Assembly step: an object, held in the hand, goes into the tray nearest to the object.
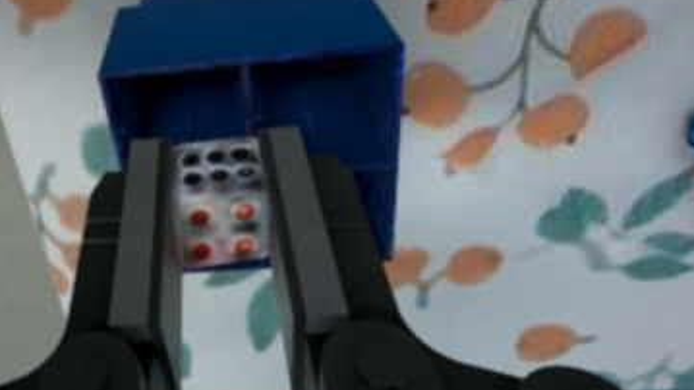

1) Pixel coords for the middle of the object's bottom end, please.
(217, 172)
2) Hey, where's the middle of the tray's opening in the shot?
(182, 129)
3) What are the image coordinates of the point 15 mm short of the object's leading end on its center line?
(220, 229)
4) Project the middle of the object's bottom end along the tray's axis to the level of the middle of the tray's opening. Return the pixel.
(215, 120)
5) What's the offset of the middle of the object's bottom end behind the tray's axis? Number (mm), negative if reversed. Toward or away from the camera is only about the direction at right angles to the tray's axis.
-2
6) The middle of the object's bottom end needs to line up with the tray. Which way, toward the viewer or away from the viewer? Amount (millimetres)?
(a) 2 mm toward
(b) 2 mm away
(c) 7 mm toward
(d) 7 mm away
b
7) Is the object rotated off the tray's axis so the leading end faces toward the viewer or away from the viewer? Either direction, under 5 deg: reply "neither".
neither
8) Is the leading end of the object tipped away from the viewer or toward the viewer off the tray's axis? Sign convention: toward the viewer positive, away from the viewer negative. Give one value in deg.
0
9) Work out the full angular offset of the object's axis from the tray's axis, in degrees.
1 deg
